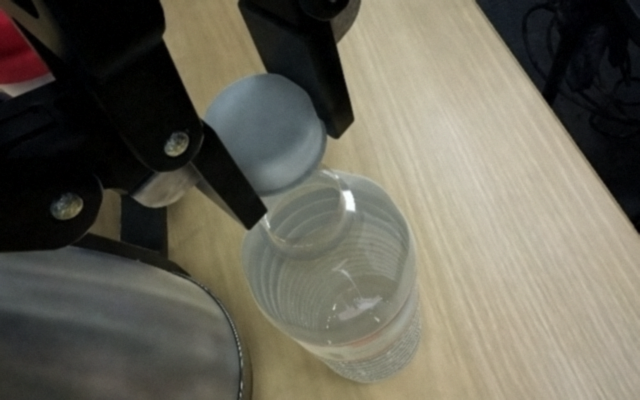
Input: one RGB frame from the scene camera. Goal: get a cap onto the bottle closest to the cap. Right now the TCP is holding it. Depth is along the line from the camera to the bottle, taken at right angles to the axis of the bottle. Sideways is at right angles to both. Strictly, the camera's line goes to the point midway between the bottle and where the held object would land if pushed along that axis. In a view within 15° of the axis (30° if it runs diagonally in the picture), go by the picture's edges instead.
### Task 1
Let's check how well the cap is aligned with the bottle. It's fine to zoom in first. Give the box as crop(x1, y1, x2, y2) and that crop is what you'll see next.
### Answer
crop(130, 40, 390, 300)
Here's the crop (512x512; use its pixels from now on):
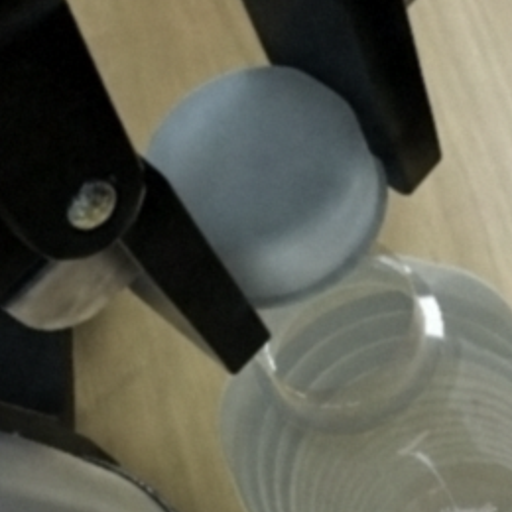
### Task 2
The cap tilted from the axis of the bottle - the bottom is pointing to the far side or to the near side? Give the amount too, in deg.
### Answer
near side, 1 degree
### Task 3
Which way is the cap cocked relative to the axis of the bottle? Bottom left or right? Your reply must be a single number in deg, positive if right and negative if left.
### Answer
0
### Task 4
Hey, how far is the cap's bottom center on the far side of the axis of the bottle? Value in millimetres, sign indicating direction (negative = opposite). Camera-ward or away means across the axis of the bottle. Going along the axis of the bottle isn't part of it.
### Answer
4.6
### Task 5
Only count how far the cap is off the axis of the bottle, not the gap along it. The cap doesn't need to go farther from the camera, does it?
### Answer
No, it doesn't.
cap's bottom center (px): [276, 207]
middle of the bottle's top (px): [339, 328]
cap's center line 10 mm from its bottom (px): [251, 163]
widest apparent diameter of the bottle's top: 168 px
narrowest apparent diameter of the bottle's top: 147 px
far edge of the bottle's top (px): [305, 265]
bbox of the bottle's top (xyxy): [259, 256, 421, 407]
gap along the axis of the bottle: 28.2 mm
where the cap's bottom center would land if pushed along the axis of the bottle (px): [328, 304]
